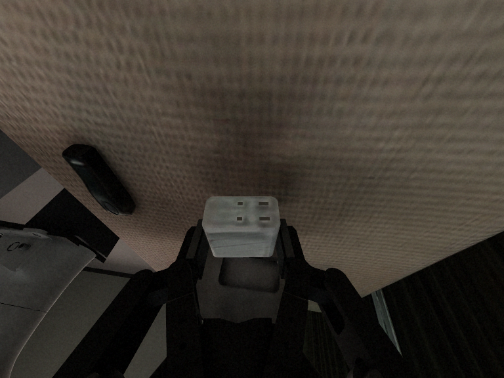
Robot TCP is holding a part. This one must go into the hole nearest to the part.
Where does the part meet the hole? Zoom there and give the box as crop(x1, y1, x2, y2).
crop(180, 180, 330, 330)
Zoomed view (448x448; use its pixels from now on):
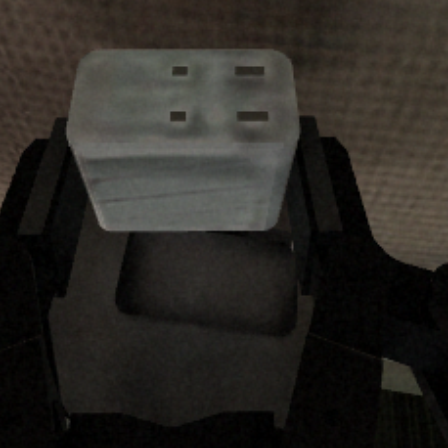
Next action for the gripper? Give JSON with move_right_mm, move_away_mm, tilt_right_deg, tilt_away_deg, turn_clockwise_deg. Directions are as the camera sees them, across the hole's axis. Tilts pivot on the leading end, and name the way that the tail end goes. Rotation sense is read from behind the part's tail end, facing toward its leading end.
{"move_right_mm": 6.1, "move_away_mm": -13.4, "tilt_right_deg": 0, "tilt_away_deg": 1, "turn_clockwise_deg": 8}
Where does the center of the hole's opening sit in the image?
(209, 270)
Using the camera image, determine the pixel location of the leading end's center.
(189, 186)
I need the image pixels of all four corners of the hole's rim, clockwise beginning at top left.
(134, 210), (299, 232), (296, 339), (110, 312)
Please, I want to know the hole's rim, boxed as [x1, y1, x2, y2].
[110, 210, 299, 339]
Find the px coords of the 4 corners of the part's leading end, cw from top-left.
(106, 146), (272, 145), (279, 232), (95, 233)
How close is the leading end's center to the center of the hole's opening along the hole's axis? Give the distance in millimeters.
33.7 mm
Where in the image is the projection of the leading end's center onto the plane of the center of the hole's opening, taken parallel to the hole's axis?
(190, 230)
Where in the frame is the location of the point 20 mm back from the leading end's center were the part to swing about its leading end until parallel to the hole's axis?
(187, 154)
